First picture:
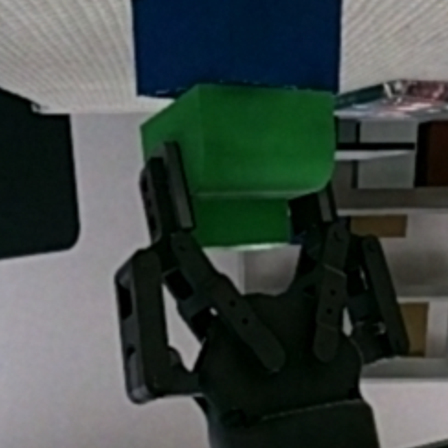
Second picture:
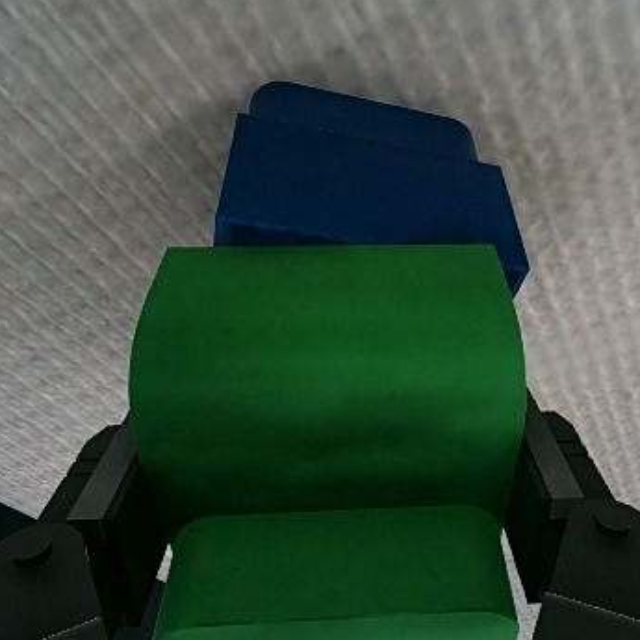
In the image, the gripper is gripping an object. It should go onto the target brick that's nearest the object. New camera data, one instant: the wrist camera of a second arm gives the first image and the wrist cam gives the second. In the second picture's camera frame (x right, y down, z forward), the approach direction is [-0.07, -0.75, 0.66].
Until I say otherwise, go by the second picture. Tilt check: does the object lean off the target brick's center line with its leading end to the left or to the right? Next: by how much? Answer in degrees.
0°

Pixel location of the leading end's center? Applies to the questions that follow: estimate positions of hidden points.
(339, 368)

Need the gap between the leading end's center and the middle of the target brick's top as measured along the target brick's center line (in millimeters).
5.8

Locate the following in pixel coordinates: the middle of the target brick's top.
(350, 348)

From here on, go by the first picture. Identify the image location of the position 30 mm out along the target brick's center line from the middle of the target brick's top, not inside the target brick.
(238, 169)

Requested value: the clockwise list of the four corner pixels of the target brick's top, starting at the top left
(135, 96), (231, 79), (339, 92), (241, 106)

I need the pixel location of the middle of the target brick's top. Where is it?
(237, 94)

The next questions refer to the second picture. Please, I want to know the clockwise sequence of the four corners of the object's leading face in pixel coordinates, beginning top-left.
(165, 247), (494, 243), (466, 456), (217, 466)

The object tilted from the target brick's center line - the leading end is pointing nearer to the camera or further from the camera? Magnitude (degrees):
9° further

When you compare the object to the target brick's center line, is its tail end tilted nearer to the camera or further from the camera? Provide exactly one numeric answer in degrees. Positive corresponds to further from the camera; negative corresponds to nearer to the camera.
-9

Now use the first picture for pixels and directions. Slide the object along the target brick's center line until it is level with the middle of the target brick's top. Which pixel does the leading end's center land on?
(232, 94)

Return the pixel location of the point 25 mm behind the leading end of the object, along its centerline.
(237, 170)

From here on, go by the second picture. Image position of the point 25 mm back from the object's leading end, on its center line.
(338, 453)

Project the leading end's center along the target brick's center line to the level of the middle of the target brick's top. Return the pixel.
(339, 348)

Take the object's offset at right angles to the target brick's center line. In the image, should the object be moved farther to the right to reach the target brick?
Yes

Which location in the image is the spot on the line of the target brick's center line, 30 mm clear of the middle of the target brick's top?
(351, 461)

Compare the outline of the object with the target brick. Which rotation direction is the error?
Counterclockwise

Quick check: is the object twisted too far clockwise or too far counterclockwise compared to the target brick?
counterclockwise

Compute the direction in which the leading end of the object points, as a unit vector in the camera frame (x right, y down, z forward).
[-0.08, -0.63, 0.77]

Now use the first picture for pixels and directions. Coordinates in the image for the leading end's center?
(232, 109)
